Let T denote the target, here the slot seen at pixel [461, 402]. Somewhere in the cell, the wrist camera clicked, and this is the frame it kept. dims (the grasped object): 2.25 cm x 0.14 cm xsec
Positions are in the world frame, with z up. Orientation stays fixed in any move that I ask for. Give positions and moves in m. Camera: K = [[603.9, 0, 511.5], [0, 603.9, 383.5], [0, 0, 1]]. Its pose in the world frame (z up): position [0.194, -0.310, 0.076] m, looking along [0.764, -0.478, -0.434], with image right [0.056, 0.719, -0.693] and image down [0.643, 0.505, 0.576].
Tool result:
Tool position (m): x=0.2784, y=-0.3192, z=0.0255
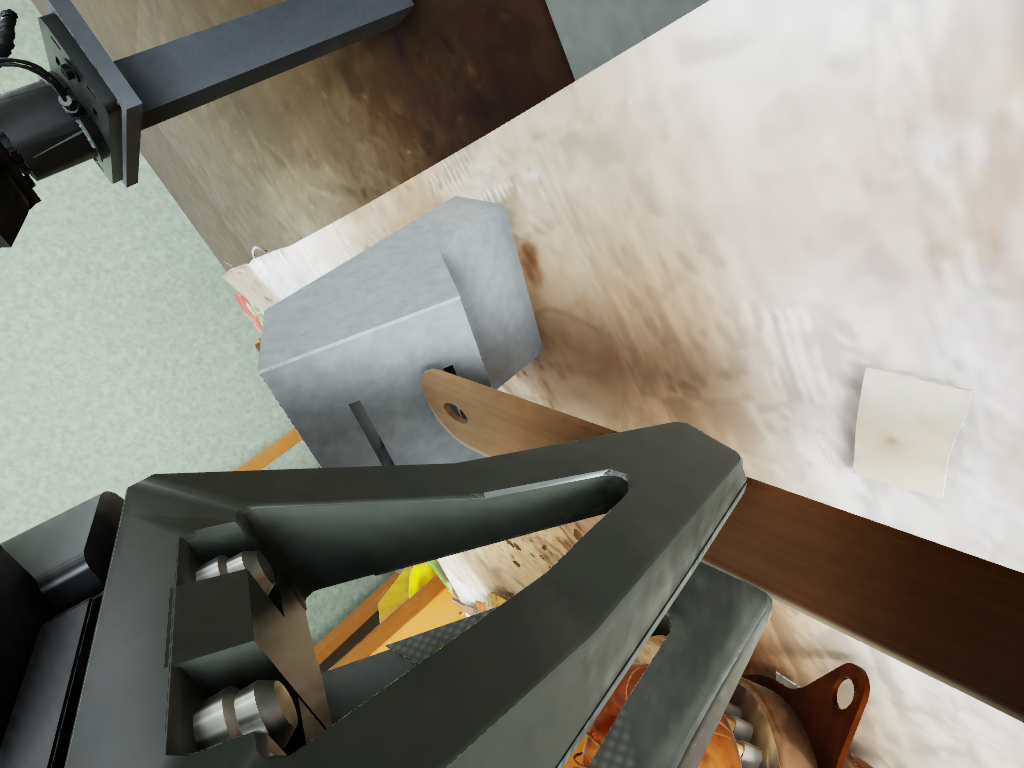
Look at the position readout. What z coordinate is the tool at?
0.0255 m
